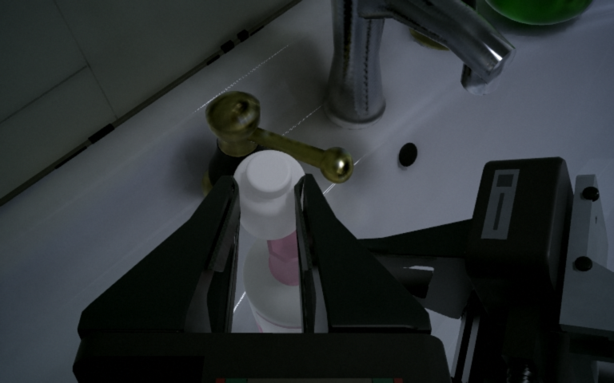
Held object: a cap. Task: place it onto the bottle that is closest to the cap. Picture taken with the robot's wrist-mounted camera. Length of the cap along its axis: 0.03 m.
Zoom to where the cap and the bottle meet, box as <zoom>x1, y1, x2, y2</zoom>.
<zoom>210, 130, 380, 300</zoom>
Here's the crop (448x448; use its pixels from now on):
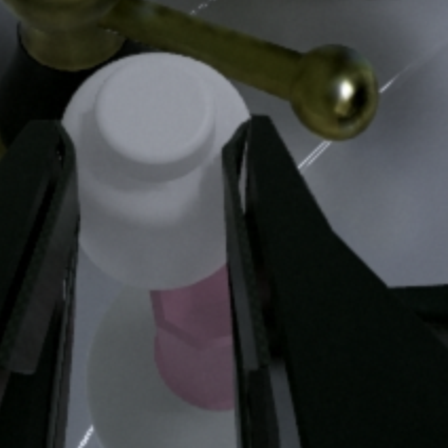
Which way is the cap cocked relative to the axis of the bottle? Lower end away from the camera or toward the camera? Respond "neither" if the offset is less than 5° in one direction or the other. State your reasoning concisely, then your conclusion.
Lower end at [160, 206]
20 mm back along its center line: [156, 142]
If it were straight, that would be at [145, 126]
The difference has a component of 16.7 px toward the camera
At about 6.97 px/mm, that's 16.7 / 6.97 = 2.4 mm
Its tail end leans asin(2.4 / 20) = 7° that way, so its lower end points away from the camera
Answer: away
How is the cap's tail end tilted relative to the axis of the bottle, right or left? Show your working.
Lower end at [160, 206]
20 mm back along its center line: [156, 142]
If it were straight, that would be at [145, 126]
The difference has a component of 9.1 px right
At about 8.31 px/mm, that's 9.1 / 8.31 = 1.1 mm
Its tail end leans asin(1.1 / 20) = 3° that way, so its lower end points left
Answer: right
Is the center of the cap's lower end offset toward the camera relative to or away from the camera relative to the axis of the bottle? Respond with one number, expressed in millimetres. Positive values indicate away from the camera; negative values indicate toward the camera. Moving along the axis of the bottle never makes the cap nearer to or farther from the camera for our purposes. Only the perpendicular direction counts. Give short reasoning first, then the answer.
Lower end at [160, 206], bottle at [213, 289]
Gap along the axis ≈ 10.7 mm
Pushed straight on, it lands at [168, 243]
Its miss has a component of 53.6 px away from the camera
Scale that way ≈ 6.46 px/mm
Offset = 53.6 / 6.46 = 8.3 mm
Answer: 8.3
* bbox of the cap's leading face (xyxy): [71, 126, 249, 289]
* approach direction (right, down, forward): [0.04, 0.51, 0.86]
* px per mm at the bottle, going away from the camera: 6.6
